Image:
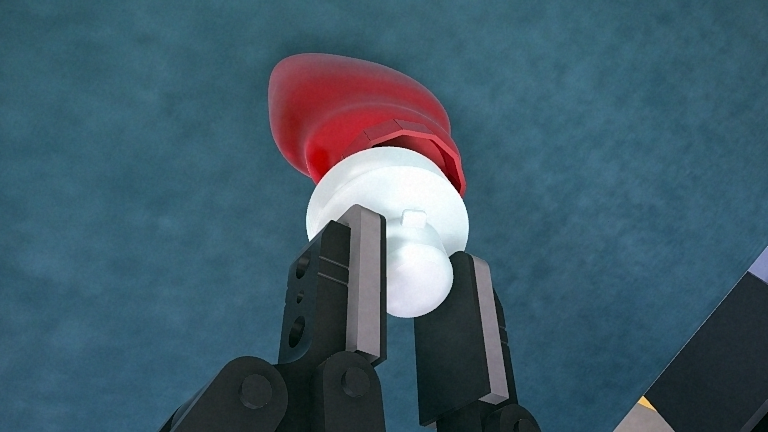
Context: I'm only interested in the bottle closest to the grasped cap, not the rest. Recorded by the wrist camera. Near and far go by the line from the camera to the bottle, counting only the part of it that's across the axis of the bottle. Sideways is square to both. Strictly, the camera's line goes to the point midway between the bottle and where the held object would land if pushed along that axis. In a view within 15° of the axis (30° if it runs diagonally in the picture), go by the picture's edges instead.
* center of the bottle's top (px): x=404, y=192
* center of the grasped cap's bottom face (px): x=380, y=215
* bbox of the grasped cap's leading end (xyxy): [306, 146, 452, 278]
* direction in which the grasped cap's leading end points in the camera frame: [-0.23, -0.46, 0.86]
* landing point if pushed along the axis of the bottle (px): x=378, y=210
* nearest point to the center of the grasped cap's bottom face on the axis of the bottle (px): x=407, y=197
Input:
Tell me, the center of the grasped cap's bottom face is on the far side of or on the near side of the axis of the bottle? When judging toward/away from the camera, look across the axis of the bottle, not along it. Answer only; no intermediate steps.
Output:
far side
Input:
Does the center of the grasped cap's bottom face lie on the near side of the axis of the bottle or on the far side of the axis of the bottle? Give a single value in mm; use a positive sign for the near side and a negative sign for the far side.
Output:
-1.0
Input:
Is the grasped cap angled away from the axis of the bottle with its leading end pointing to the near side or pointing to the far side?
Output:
near side
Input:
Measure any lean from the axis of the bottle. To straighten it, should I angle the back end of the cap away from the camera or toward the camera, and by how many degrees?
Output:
Toward the camera, 7 degrees
